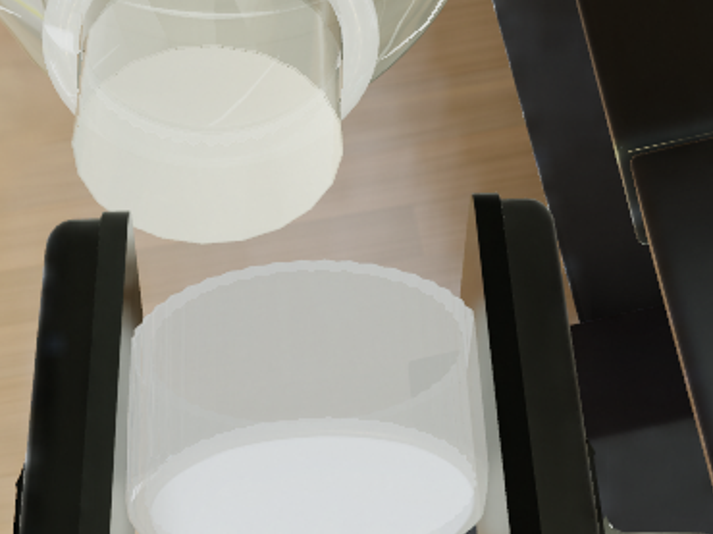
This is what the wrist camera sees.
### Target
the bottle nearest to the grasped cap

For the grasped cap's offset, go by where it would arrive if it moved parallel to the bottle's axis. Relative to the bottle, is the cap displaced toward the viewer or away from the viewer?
Away from the viewer

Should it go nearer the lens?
Yes

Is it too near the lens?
No

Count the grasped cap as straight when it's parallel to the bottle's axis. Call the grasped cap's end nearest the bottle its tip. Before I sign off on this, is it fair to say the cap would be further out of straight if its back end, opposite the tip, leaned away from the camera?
Yes

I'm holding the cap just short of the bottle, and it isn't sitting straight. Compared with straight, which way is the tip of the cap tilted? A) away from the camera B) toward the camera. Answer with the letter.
B

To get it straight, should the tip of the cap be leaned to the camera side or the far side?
Lean it 12° to the far side.

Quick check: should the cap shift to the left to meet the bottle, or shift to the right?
It should shift to the left.

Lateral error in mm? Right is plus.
8.4 mm
